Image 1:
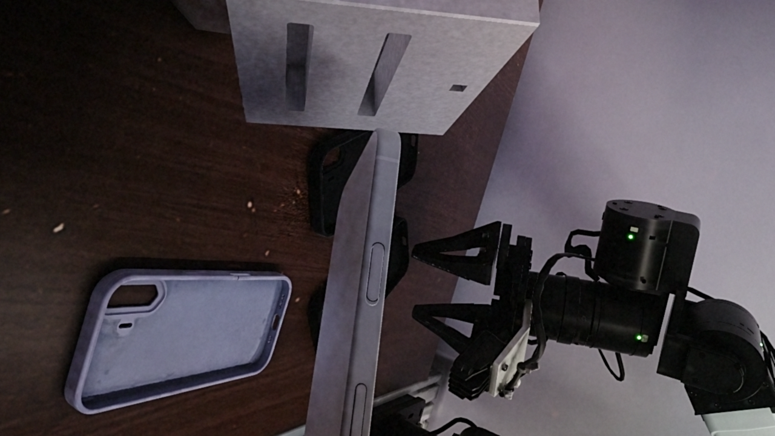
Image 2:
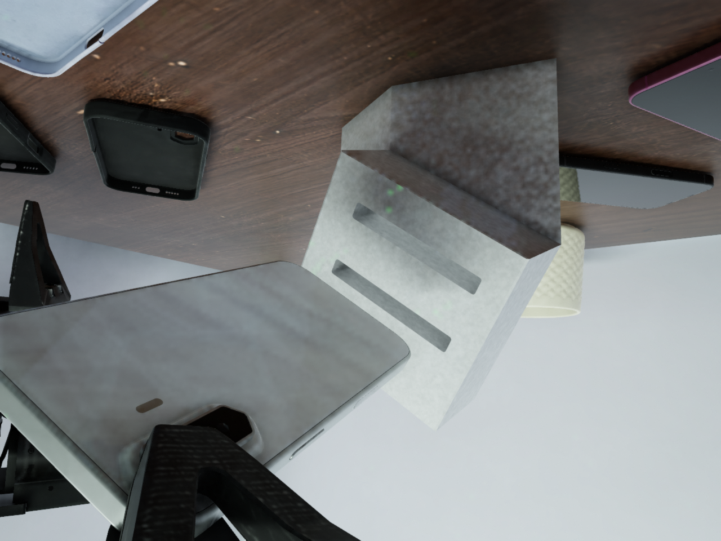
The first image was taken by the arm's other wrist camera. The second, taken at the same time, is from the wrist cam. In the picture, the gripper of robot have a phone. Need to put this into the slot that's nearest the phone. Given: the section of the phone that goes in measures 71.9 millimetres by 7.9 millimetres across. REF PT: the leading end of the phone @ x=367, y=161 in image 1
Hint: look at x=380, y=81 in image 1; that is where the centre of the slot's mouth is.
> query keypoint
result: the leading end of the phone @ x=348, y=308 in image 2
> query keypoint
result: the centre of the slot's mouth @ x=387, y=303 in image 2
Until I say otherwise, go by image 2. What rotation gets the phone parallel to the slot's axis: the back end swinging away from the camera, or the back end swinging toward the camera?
Away
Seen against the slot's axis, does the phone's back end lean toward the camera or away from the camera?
Toward
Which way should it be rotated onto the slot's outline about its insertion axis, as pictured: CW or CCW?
CCW
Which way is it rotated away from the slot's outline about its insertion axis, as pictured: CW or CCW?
CW
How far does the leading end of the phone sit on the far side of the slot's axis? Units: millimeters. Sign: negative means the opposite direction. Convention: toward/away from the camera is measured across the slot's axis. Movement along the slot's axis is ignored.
-2.4
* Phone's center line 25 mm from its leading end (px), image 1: x=359, y=221
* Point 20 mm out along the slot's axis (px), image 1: x=380, y=129
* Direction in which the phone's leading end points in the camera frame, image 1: [0.11, -0.93, 0.35]
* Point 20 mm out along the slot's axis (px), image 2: x=364, y=312
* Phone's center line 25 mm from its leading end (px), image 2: x=322, y=319
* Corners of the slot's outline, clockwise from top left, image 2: x=336, y=258, x=452, y=338, x=444, y=353, x=331, y=272
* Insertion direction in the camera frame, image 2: [0.58, -0.17, 0.80]
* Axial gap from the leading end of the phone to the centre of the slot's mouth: 32.4 mm
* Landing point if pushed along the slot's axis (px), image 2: x=388, y=293
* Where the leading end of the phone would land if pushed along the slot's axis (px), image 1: x=367, y=82
